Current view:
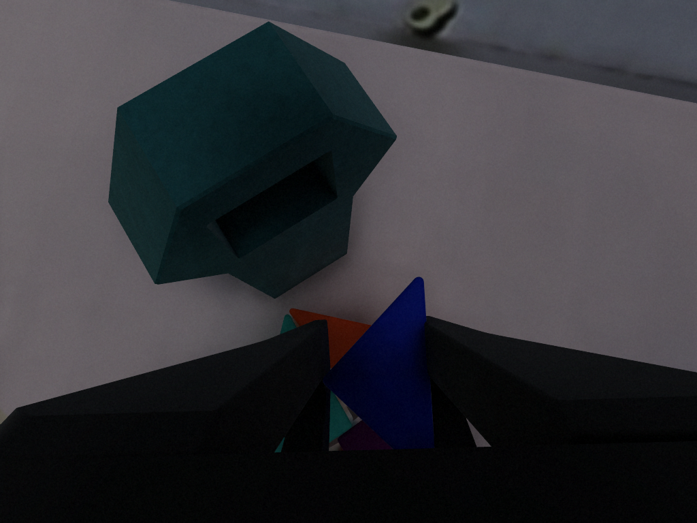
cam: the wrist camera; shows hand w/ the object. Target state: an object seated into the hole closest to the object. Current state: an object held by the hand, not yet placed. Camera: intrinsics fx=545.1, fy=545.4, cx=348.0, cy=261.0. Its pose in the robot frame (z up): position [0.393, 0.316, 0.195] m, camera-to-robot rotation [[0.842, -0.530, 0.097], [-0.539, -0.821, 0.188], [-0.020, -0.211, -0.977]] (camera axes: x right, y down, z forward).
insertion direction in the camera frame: [-0.54, -0.82, 0.19]
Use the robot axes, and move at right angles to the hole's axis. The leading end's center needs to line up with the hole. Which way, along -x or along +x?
-x
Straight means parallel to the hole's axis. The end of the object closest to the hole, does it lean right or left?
It leans left.
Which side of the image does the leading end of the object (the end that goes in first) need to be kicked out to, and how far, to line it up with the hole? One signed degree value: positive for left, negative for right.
-14.5°
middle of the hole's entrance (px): x=280, y=210
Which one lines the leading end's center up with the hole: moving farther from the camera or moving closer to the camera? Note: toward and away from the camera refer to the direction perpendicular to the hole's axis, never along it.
closer
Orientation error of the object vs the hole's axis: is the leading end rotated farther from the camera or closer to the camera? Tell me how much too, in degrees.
farther, 1.3°
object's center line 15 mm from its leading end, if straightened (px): x=409, y=395
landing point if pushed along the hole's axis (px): x=289, y=208
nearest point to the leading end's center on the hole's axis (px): x=362, y=338
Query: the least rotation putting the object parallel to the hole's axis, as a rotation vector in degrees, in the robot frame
[2, 0, -14]
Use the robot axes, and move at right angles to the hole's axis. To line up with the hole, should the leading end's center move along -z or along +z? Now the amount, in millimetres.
+z, 1.8 mm
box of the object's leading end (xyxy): [320, 273, 418, 383]
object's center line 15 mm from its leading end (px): x=423, y=383
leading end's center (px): x=370, y=334
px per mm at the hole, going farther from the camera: 1.5
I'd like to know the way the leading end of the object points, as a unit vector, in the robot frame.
[-0.25, 0.97, -0.03]
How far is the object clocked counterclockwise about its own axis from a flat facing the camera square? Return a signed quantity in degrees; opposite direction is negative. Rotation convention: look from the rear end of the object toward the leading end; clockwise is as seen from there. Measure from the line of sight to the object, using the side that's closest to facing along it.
-4.4
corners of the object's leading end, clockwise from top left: x=418, y=273, x=408, y=298, x=331, y=383, x=320, y=380
